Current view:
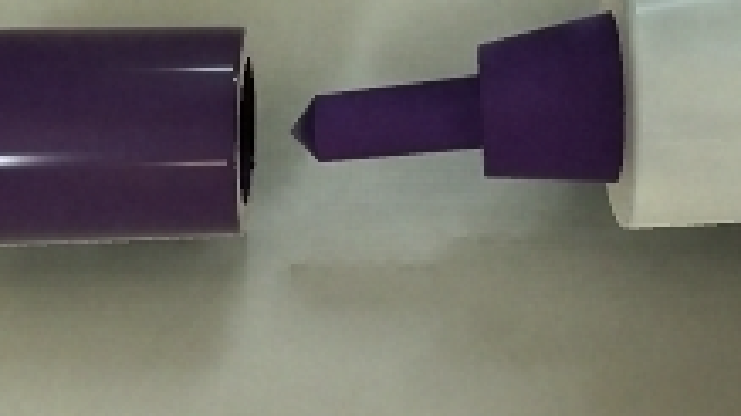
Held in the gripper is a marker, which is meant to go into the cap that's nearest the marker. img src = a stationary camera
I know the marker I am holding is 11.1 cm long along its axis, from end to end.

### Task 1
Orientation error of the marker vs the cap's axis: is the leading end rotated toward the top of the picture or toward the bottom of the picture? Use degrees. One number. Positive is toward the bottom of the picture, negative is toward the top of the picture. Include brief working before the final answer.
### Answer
Leading end at (288, 132)
20 mm back along its center line: (632, 95)
If it were straight, that would be at (627, 123)
The difference has a component of 27.4 px toward the top of the picture
At about 15.8 px/mm, that's 27.4 / 15.8 = 1.7 mm
Its back end leans asin(1.7 / 20) = 5° that way, so its leading end points toward the bottom of the picture
Answer: 5
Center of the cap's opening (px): (247, 131)
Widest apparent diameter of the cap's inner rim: 147 px
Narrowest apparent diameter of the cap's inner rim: 15 px
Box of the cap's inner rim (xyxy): [238, 57, 254, 205]
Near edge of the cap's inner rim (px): (239, 131)
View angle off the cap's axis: 85°
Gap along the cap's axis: 2.9 mm
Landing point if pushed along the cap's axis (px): (246, 133)
